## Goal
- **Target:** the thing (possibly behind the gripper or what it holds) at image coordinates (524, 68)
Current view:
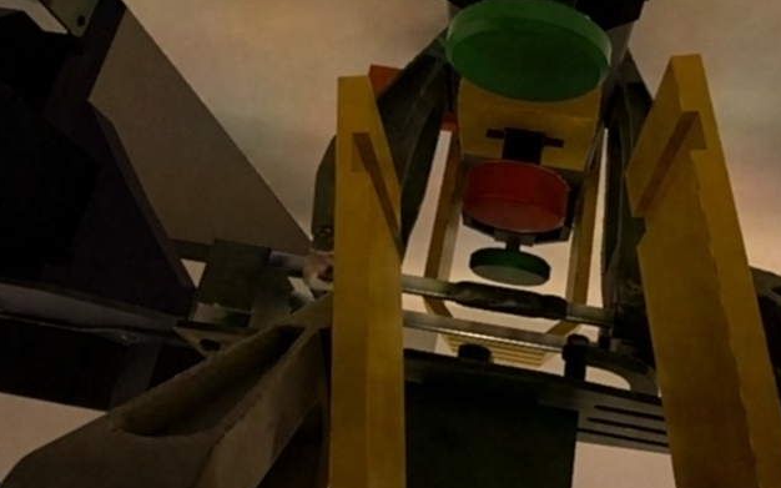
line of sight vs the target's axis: 62 degrees
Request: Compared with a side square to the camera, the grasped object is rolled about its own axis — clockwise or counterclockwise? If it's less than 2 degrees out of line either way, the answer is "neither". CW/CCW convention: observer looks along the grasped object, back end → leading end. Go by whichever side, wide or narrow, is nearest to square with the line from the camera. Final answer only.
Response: clockwise
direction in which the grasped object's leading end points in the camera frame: [-0.06, -0.88, 0.46]
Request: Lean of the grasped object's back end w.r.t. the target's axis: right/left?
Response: right
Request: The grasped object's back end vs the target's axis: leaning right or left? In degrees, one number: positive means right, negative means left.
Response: 13
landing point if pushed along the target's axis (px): [524, 72]
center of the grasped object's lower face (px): [515, 130]
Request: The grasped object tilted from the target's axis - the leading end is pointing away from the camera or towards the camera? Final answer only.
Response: away
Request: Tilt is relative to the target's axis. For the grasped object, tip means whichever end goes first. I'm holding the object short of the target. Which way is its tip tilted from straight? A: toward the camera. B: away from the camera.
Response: B
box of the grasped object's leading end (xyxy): [337, 52, 701, 188]
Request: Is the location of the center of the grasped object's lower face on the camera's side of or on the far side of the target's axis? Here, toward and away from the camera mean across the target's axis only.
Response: far side
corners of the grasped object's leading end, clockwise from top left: [337, 75], [701, 52], [647, 170], [377, 188]
